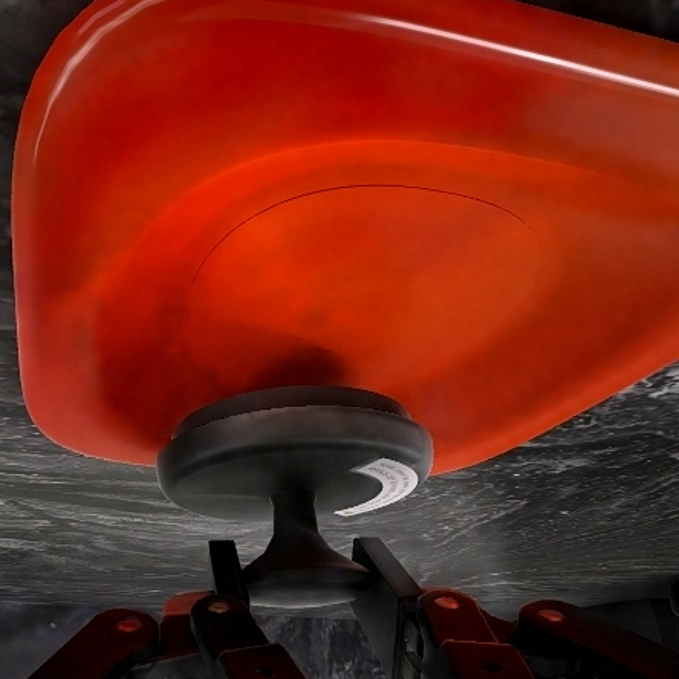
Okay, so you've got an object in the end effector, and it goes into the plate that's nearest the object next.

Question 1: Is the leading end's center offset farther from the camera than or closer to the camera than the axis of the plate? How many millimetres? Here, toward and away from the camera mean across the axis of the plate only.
Farther, 32.8 mm
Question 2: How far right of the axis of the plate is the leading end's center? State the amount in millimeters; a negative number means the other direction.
-17.9
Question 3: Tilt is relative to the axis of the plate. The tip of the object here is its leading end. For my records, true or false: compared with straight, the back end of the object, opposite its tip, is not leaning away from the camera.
False
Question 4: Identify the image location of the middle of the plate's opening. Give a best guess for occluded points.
(353, 368)
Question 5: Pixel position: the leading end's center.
(287, 438)
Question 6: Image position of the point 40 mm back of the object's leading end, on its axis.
(299, 579)
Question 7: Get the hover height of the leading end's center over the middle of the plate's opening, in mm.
1.6 mm
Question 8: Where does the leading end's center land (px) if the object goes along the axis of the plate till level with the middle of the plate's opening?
(287, 433)
